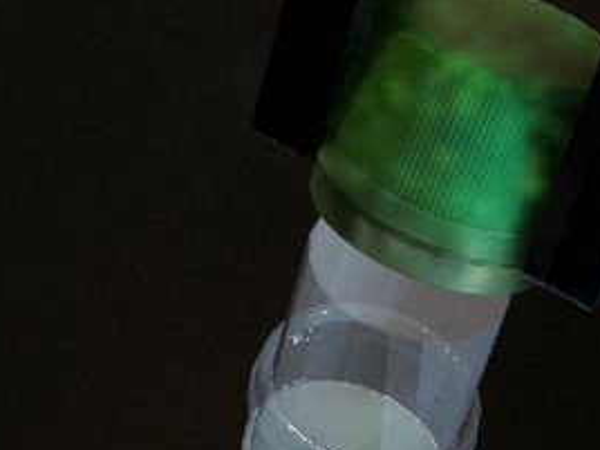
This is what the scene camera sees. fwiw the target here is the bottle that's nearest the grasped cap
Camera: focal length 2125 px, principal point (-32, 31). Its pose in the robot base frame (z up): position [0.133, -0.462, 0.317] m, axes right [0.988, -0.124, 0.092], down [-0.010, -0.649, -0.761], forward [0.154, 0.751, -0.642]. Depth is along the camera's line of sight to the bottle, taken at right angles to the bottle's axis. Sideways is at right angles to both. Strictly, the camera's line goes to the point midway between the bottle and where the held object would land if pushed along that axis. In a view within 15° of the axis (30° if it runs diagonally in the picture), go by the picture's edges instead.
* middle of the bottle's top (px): (409, 264)
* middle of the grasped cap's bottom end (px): (427, 223)
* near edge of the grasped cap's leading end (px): (411, 280)
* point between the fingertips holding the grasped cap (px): (455, 175)
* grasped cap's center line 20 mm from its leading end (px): (497, 52)
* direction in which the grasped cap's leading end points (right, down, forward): [-0.24, 0.87, 0.44]
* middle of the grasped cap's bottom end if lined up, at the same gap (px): (420, 229)
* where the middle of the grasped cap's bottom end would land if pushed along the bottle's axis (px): (416, 258)
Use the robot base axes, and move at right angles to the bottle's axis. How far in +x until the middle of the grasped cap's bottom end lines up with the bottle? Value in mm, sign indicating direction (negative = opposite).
-1.0
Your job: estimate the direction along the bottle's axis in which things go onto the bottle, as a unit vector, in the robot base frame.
[0.00, 0.00, -1.00]
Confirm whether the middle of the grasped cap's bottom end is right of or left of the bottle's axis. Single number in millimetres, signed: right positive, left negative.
0.5
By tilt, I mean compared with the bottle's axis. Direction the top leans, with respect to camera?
Away from the camera.
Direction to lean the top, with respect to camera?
Toward the camera.
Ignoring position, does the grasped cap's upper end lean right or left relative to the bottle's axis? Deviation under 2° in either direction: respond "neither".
right
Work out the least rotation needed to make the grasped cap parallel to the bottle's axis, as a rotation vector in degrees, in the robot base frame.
[12, -11, 0]
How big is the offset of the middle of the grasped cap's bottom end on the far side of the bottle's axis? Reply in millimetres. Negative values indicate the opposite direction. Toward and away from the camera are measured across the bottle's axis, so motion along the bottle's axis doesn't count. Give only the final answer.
1.2
